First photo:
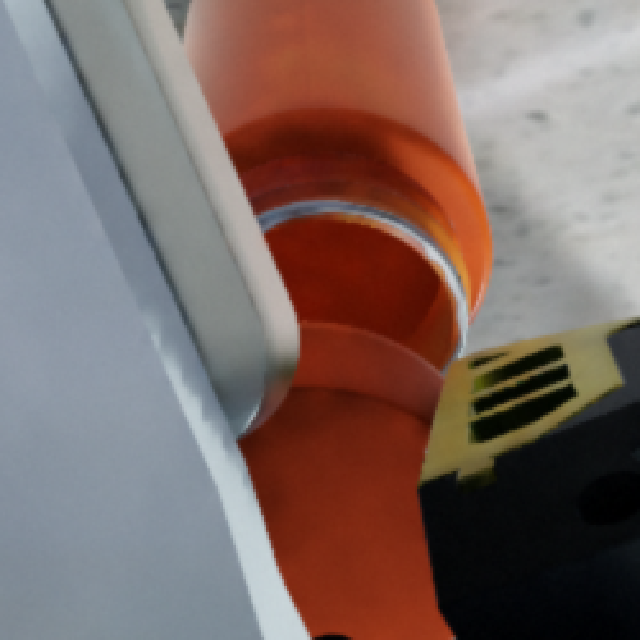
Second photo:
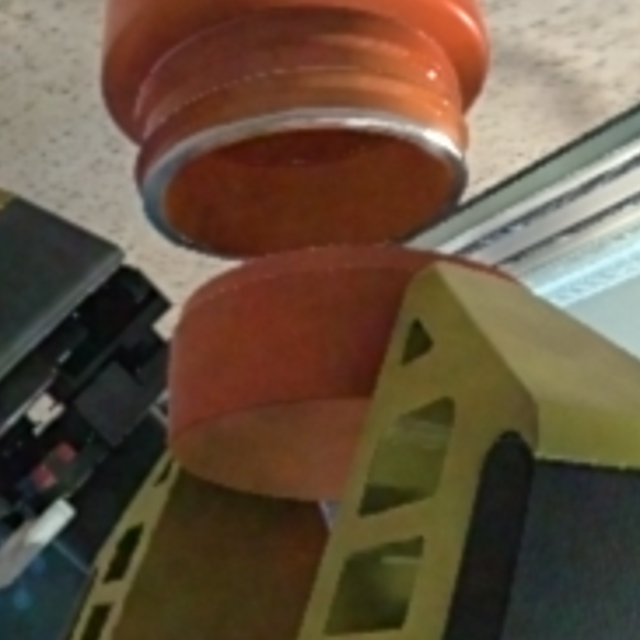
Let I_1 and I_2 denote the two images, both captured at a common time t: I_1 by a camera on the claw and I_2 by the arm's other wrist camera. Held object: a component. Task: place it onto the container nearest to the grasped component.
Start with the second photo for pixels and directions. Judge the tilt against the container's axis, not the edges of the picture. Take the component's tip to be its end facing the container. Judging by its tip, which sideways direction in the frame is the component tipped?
Right

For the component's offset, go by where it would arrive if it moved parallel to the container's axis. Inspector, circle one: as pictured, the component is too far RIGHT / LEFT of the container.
Right

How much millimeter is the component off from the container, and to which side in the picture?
6 mm to the right

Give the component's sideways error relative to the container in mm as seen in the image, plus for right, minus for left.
+6 mm

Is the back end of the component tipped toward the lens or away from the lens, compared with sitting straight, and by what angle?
Toward the lens, 6°

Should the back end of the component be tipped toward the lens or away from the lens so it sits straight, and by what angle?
Away from the lens, 6°

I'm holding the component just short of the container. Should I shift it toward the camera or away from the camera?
I should shift it toward the camera.
